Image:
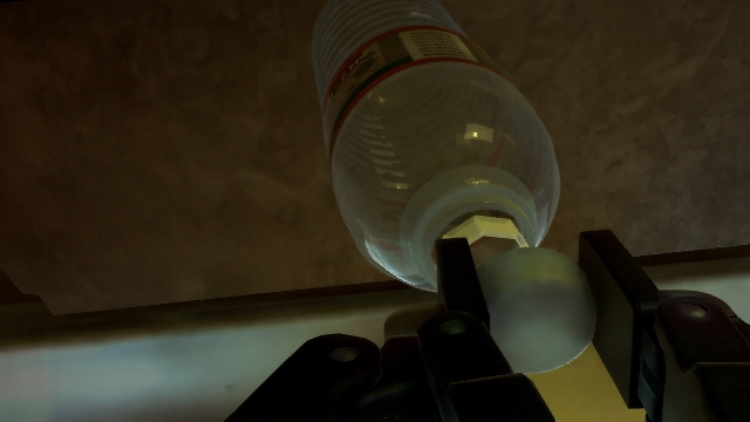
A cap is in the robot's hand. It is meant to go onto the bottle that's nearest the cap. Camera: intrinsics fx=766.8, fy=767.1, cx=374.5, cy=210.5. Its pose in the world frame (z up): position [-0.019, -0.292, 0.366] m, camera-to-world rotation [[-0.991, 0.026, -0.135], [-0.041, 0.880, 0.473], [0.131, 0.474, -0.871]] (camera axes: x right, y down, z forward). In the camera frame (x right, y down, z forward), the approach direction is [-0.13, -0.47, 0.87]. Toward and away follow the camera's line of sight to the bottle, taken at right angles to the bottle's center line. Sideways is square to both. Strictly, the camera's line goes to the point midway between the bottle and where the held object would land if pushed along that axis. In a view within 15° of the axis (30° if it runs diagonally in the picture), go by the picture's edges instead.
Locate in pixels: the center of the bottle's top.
[489, 271]
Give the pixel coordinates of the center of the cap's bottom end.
[524, 298]
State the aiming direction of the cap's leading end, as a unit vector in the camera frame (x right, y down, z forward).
[-0.01, -0.52, 0.85]
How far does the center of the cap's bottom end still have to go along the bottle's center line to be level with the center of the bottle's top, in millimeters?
10 mm
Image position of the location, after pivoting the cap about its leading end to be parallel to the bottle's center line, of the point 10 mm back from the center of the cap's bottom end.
[539, 325]
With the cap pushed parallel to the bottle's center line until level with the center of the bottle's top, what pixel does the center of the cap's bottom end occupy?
[511, 272]
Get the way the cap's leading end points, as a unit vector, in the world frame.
[-0.12, -0.05, -0.99]
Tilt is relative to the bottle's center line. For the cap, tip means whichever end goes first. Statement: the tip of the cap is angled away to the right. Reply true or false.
true
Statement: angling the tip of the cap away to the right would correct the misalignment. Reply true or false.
false
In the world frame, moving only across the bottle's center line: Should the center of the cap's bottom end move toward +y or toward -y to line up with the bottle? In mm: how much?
-y, 1 mm
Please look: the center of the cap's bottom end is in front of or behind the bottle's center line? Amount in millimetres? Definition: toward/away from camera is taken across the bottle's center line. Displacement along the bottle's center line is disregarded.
behind, 3 mm
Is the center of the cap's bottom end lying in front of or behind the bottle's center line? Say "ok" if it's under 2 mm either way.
behind
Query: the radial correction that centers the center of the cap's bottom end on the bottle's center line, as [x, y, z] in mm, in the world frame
[5.5, -0.6, 0.0]
